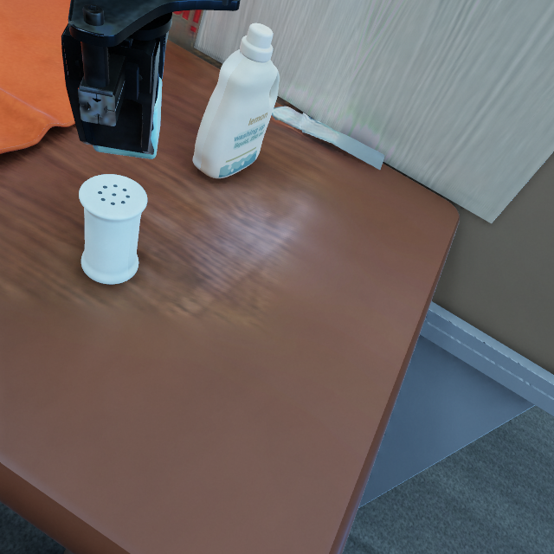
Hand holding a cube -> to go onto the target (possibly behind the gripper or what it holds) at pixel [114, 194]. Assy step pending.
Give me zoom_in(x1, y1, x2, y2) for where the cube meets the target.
zoom_in(40, 80, 180, 220)
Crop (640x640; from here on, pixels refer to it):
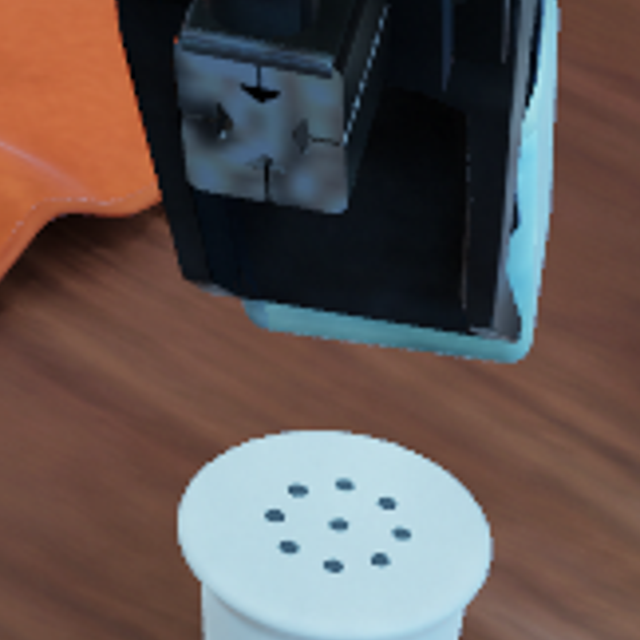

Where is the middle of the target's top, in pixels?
(338, 524)

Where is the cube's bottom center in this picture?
(403, 271)

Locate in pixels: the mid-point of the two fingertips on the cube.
(388, 230)

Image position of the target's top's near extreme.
(330, 630)

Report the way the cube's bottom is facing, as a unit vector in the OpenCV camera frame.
[-0.23, 0.60, 0.77]

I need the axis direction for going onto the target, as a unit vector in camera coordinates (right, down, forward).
[-0.30, 0.62, 0.73]

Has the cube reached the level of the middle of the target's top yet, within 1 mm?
No

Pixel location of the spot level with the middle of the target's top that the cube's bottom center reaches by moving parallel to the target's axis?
(388, 473)

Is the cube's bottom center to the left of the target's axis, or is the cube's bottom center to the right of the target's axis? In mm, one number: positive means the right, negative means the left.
4.4

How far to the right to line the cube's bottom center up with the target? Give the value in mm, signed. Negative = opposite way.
-4.4

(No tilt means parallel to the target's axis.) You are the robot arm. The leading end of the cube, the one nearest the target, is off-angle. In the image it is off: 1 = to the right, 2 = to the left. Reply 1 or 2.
1

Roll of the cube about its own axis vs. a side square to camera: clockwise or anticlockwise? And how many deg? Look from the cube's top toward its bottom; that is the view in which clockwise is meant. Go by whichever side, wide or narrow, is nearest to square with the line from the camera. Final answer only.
Clockwise, 8°

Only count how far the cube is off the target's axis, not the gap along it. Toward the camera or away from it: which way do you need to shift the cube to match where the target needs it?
Toward

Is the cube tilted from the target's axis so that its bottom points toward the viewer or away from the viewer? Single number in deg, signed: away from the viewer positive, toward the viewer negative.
2

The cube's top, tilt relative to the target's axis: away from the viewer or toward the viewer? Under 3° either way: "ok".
ok
